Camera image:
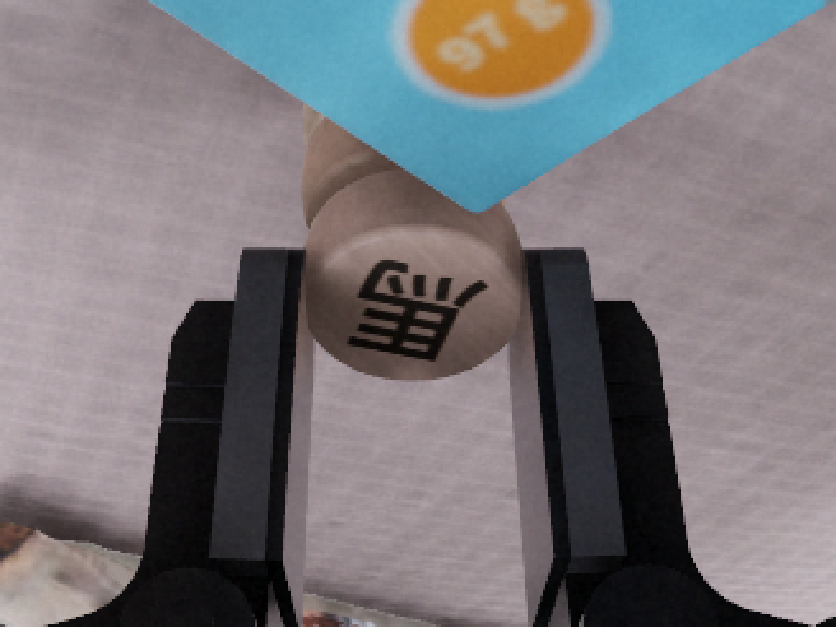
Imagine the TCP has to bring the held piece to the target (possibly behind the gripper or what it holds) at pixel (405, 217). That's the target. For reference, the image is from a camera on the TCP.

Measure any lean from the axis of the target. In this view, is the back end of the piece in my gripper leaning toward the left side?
Yes

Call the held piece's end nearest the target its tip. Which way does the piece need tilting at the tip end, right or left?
Left

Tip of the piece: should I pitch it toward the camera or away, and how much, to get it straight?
Toward, 9°

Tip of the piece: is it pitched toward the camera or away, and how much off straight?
Away, 9°

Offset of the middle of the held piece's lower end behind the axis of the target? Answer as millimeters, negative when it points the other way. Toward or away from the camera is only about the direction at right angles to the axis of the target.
-2.6

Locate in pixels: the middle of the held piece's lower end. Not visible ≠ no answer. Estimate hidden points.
[412, 246]

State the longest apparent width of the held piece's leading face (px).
212

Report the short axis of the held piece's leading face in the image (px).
156

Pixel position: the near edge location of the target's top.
[401, 148]

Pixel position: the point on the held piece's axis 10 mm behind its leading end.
[413, 309]

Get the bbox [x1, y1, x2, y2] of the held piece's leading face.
[306, 163, 518, 320]

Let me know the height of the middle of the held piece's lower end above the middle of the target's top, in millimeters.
6.5

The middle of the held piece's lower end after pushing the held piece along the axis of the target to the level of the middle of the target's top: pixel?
[409, 203]

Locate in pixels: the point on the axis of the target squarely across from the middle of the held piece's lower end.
[407, 260]

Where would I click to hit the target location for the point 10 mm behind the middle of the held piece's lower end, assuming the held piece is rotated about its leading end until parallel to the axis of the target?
[416, 318]
